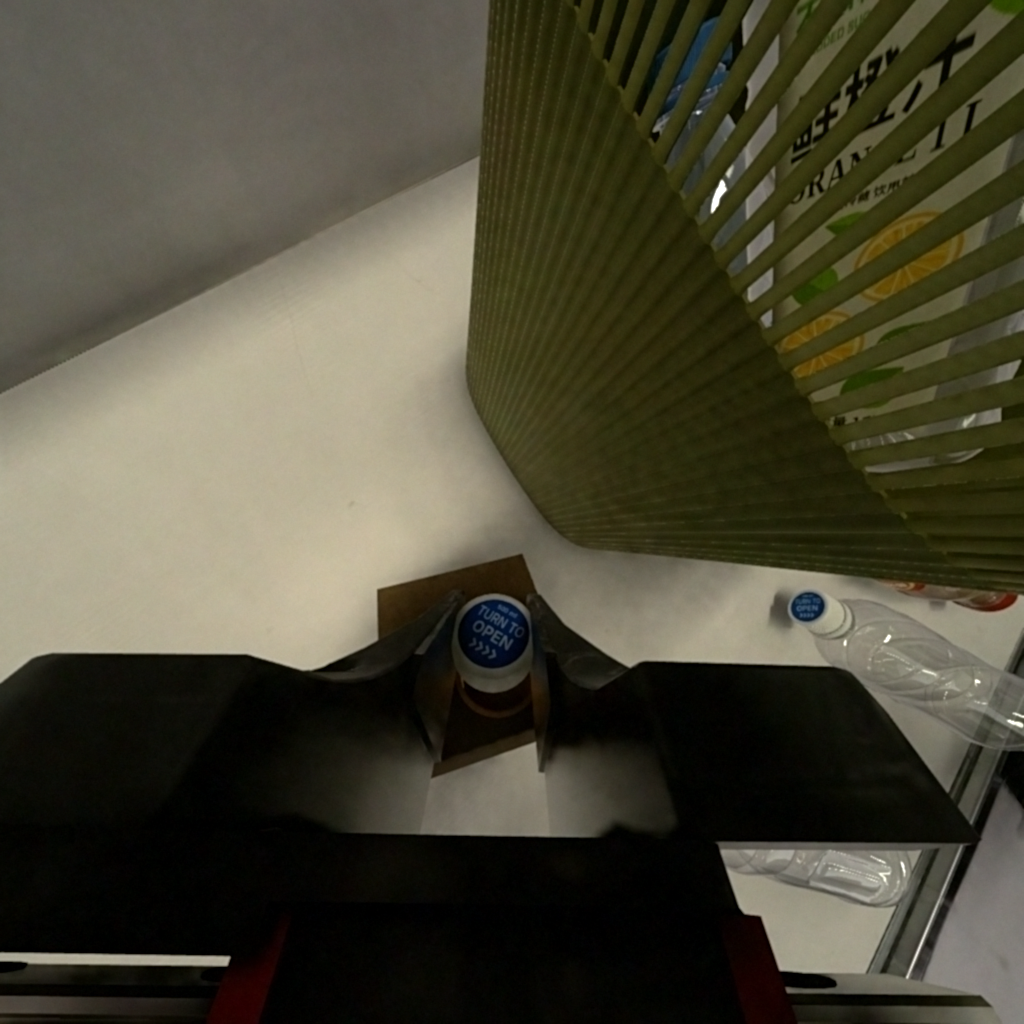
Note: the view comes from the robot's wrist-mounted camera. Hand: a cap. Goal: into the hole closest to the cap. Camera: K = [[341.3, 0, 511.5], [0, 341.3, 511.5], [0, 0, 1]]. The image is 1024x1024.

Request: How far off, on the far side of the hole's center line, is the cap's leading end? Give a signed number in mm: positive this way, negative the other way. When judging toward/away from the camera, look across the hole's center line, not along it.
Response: -0.3
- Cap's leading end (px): (494,648)
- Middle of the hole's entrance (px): (498,668)
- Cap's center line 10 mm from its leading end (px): (493,637)
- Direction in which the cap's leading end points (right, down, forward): [-0.03, 0.69, 0.72]
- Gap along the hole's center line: 22.2 mm
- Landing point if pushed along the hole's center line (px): (497,669)
